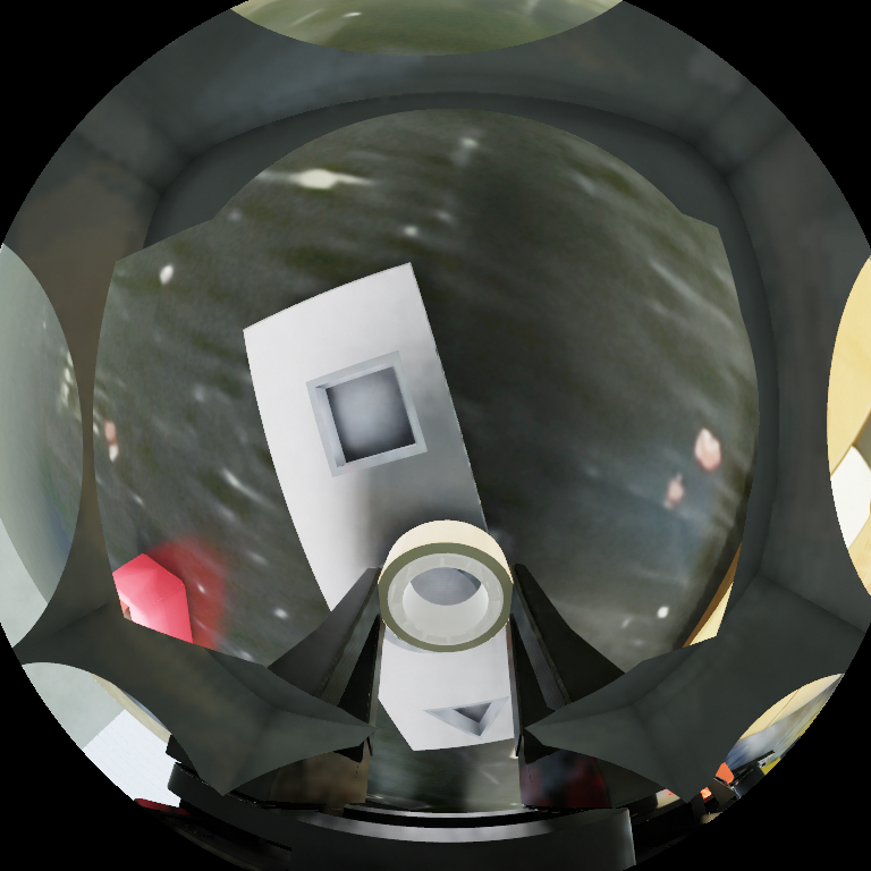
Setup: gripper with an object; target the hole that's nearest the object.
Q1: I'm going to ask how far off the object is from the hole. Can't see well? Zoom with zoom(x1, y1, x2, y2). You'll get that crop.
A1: zoom(300, 440, 590, 730)
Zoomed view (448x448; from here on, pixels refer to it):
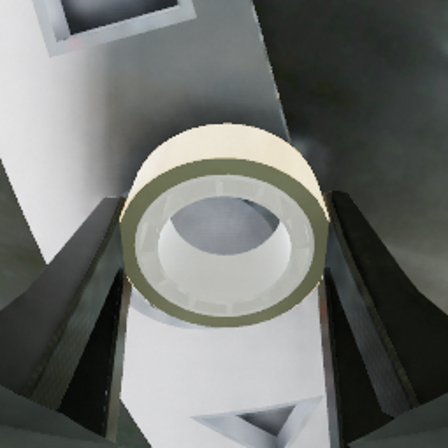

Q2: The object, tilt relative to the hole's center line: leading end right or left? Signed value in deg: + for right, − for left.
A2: -1

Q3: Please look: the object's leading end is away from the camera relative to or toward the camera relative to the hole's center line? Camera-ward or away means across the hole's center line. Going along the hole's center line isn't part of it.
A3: Toward

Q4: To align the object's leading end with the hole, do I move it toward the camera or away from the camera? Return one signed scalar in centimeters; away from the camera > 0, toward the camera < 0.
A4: 2.16
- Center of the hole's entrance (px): (195, 259)
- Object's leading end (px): (225, 209)
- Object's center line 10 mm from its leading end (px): (224, 233)
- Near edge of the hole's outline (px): (202, 188)
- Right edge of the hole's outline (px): (278, 266)
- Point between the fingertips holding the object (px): (224, 213)
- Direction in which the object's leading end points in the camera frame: [0.04, -0.09, 1.00]
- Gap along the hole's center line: 0.98 cm
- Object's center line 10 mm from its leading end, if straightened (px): (224, 232)
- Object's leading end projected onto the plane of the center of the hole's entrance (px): (226, 190)
